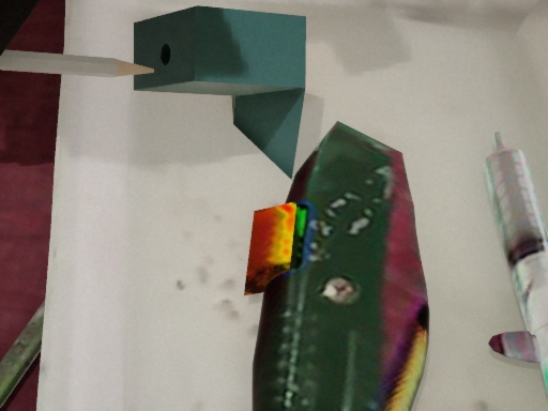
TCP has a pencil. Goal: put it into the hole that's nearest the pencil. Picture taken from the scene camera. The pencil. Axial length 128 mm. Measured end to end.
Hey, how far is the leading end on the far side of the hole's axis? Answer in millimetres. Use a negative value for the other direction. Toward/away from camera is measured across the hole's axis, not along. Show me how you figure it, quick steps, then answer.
Leading end at (153, 70), hole at (165, 54)
Gap along the axis ≈ 2.5 mm
Pushed straight in, it lands at (160, 71)
Its miss has a component of 4.1 px away from the camera
Scale that way ≈ 1.37 px/mm
Offset = 4.1 / 1.37 = 3.0 mm
Answer: 3.0
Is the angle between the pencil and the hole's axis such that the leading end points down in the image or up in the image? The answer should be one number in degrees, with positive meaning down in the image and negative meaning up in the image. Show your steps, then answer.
Leading end at (153, 70)
30 mm back along its center line: (65, 64)
If it were straight, that would be at (65, 65)
The difference has a component of 0.8 px up in the image
At about 3.26 px/mm, that's 0.8 / 3.26 = 0.2 mm
Its back end leans asin(0.2 / 30) = 0° that way
Answer: 0
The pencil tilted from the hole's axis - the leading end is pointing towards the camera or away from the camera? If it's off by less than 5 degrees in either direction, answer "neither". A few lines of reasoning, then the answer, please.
Leading end at (153, 70)
30 mm back along its center line: (65, 64)
If it were straight, that would be at (65, 65)
The difference has a component of 0.3 px away from the camera
At about 1.2 px/mm, that's 0.3 / 1.2 = 0.2 mm
Its back end leans asin(0.2 / 30) = 0° that way
Answer: neither
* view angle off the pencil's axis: 65 degrees
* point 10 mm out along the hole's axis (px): (137, 52)
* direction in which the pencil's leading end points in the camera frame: [0.85, 0.00, 0.52]
